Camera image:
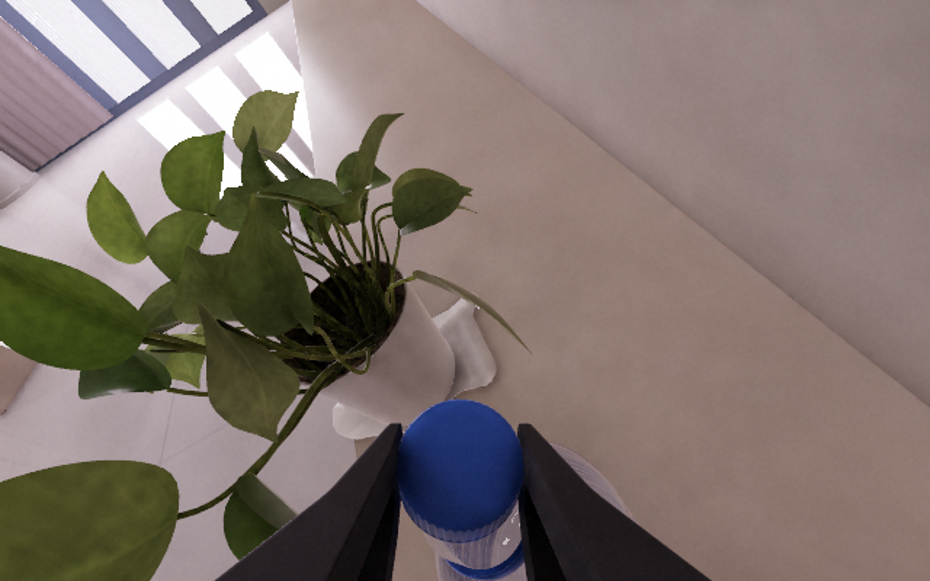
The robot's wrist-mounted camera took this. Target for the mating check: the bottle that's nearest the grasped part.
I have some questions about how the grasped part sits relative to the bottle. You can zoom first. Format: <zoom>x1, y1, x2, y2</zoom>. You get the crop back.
<zoom>380, 351, 610, 581</zoom>
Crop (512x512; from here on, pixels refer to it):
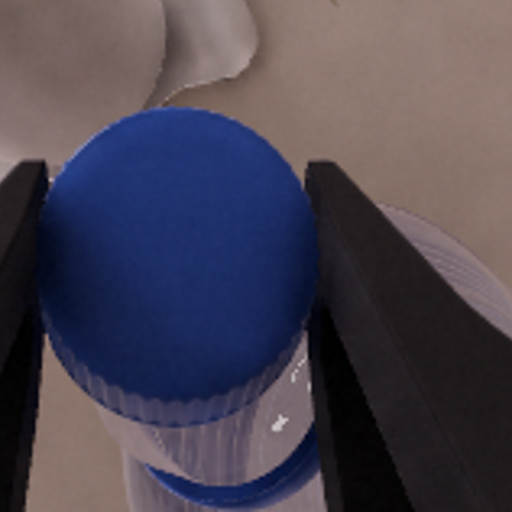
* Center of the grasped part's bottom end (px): (175, 273)
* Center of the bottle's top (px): (187, 339)
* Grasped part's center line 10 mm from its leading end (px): (177, 246)
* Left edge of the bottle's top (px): (87, 351)
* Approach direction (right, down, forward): [0.41, 0.58, 0.70]
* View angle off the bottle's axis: 28°
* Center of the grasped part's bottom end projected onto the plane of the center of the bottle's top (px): (206, 294)
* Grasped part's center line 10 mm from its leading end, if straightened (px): (134, 245)
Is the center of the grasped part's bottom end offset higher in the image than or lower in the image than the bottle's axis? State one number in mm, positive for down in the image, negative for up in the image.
-5
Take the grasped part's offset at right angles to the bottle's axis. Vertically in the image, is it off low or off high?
High
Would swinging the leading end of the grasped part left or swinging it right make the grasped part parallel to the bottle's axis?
Right
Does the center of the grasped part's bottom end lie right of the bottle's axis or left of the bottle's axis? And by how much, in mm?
2 mm right
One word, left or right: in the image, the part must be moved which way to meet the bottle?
left
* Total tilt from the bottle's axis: 26°
